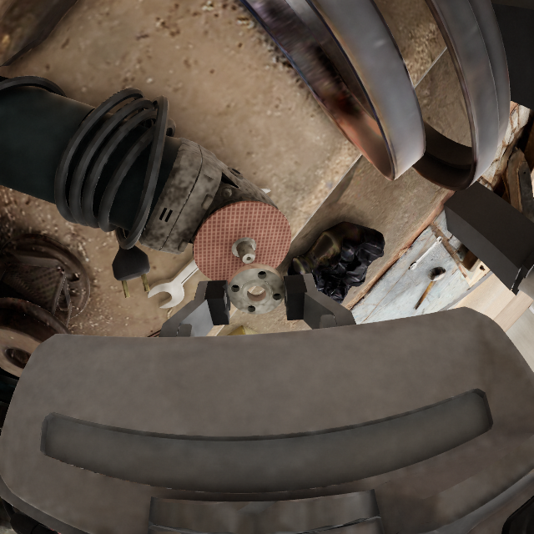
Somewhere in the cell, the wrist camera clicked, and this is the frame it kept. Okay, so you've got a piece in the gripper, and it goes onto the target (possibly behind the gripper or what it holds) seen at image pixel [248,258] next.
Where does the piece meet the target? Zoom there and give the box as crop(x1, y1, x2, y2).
crop(210, 220, 310, 320)
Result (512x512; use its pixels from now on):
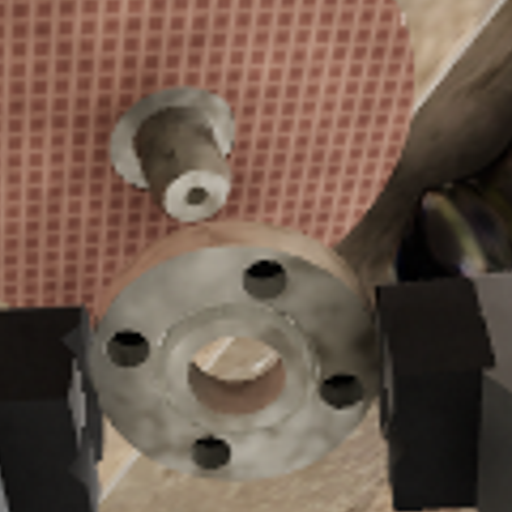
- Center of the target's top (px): (196, 196)
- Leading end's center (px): (235, 342)
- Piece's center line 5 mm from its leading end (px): (236, 371)
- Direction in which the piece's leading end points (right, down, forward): [-0.04, -0.51, 0.86]
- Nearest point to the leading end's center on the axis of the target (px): (249, 325)
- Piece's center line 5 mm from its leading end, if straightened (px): (249, 376)
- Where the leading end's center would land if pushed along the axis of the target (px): (183, 212)
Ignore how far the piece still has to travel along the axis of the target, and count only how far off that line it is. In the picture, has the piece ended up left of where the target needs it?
Yes
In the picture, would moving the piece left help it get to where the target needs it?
No
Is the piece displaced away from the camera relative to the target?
Yes
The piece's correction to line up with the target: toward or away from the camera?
Toward
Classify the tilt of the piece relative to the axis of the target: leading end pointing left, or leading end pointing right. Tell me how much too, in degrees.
Right, 12°
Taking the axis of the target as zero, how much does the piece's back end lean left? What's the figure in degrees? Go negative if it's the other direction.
12
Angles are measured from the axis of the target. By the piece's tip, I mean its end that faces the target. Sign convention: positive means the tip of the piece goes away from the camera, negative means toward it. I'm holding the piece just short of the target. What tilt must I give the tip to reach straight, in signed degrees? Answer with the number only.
-15
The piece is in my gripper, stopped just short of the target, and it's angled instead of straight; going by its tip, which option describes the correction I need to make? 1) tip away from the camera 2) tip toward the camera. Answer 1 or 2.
2
